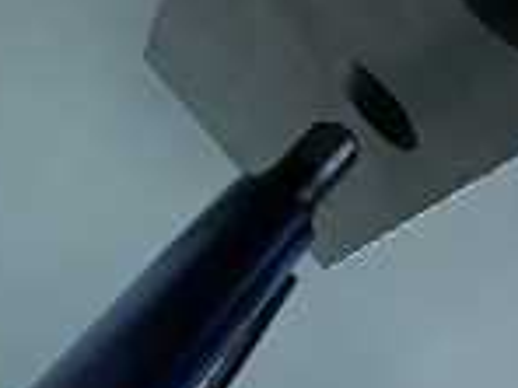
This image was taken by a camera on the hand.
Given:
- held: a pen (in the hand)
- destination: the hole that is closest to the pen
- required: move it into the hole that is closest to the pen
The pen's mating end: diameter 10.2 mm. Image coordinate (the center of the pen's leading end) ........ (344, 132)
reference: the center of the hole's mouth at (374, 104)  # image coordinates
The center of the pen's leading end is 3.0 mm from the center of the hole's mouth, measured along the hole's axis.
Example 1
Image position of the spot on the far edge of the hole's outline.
(361, 115)
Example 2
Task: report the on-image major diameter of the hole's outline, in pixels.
121 px
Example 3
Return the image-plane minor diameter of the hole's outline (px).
37 px
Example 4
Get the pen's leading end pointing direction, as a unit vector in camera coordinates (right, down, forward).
[0.66, -0.73, 0.18]
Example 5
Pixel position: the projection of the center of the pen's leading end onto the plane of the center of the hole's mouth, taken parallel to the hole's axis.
(367, 113)
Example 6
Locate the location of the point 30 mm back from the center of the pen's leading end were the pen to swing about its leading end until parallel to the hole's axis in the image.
(118, 321)
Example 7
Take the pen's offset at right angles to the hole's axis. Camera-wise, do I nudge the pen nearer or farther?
nearer
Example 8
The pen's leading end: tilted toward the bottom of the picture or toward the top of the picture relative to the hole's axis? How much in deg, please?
Up, 8°
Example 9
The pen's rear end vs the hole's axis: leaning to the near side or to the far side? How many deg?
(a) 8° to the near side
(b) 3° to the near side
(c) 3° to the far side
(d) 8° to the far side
a
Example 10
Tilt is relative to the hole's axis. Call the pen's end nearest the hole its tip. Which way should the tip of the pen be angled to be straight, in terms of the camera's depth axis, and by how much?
Toward the camera, 8°
